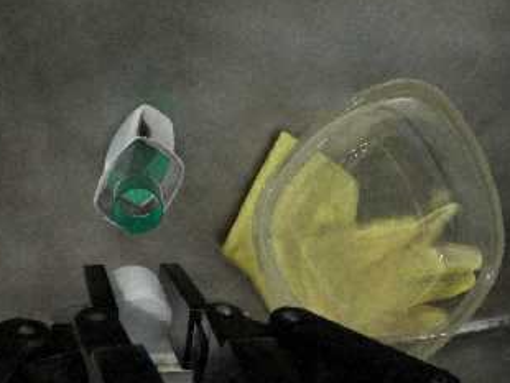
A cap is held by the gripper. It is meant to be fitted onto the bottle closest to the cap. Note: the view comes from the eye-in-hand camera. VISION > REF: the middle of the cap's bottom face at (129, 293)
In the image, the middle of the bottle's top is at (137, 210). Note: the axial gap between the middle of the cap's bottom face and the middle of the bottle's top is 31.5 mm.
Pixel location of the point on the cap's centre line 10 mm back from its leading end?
(134, 309)

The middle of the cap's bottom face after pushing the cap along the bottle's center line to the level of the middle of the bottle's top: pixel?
(131, 254)

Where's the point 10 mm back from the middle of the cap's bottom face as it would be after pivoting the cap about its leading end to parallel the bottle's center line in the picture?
(128, 308)

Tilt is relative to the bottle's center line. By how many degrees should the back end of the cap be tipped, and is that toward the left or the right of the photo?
13°, toward the left.

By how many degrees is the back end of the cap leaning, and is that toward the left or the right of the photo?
13°, toward the right.

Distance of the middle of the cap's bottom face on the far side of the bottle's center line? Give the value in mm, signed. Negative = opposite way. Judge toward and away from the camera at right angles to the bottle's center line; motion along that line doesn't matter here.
+19

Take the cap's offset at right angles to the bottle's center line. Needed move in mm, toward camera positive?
19 mm

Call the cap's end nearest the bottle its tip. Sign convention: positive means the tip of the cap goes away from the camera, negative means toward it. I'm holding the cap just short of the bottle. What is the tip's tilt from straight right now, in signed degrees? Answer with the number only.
-4

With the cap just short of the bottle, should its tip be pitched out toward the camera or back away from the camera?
Back away from the camera
